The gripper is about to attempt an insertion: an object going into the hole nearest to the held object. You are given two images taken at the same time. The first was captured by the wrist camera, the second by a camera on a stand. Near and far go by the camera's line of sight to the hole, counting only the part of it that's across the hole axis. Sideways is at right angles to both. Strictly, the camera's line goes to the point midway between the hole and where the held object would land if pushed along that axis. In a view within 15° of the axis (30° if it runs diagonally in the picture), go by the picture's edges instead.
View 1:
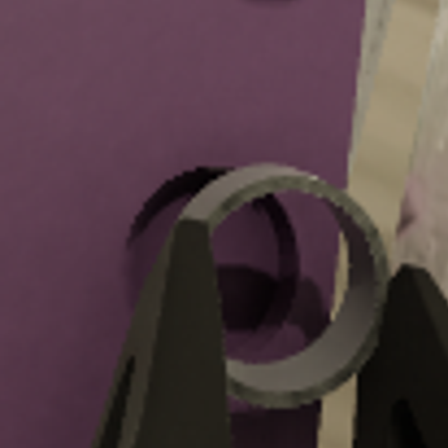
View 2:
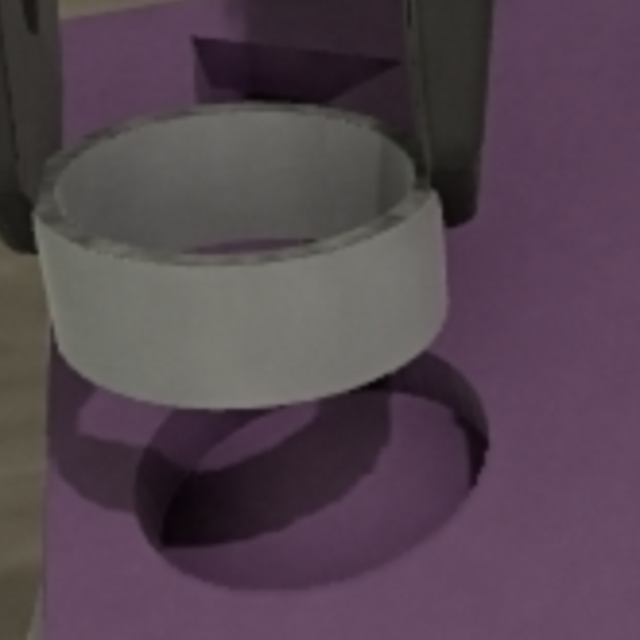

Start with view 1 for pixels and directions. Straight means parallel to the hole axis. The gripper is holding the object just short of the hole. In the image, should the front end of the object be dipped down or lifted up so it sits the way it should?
down
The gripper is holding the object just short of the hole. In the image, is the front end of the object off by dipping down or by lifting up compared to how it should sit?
up
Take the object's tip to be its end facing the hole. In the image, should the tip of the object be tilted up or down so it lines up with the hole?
down
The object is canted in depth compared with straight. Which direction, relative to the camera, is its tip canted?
Away from the camera
